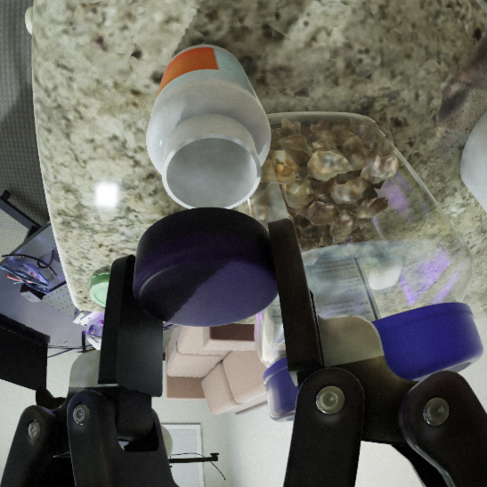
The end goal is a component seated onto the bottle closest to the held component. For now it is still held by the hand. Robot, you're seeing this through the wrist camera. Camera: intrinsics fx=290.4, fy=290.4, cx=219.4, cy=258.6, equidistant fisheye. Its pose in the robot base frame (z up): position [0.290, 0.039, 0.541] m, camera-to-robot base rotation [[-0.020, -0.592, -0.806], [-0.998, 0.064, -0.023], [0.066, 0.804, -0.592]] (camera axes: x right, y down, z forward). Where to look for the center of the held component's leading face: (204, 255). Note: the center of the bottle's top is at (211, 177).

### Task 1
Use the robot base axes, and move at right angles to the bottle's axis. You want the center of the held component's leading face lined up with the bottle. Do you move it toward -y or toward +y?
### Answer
-y
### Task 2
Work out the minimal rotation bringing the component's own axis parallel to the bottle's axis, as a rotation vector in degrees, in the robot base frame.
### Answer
[-1, 0, 0]
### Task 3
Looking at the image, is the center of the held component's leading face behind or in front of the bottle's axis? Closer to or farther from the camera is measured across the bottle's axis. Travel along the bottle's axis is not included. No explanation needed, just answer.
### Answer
Behind
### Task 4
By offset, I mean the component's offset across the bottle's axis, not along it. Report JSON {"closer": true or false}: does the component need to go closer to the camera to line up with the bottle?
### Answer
{"closer": true}
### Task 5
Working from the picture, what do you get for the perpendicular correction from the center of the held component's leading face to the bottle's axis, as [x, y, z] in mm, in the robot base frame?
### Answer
[7.2, -3.7, 0.0]
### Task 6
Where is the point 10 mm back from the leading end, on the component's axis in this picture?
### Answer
(207, 284)
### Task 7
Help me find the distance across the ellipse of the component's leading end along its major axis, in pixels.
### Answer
135 px
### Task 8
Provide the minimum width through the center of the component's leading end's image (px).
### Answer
83 px
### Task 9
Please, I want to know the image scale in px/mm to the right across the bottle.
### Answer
2.9
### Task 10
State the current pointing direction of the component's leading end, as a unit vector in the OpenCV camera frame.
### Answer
[-0.09, -0.81, 0.59]
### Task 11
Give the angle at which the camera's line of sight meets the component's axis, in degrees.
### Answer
53 degrees
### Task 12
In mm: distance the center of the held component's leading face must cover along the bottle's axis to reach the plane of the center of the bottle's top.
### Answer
28 mm
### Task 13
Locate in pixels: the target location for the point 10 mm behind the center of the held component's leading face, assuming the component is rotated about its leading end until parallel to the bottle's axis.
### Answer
(206, 284)
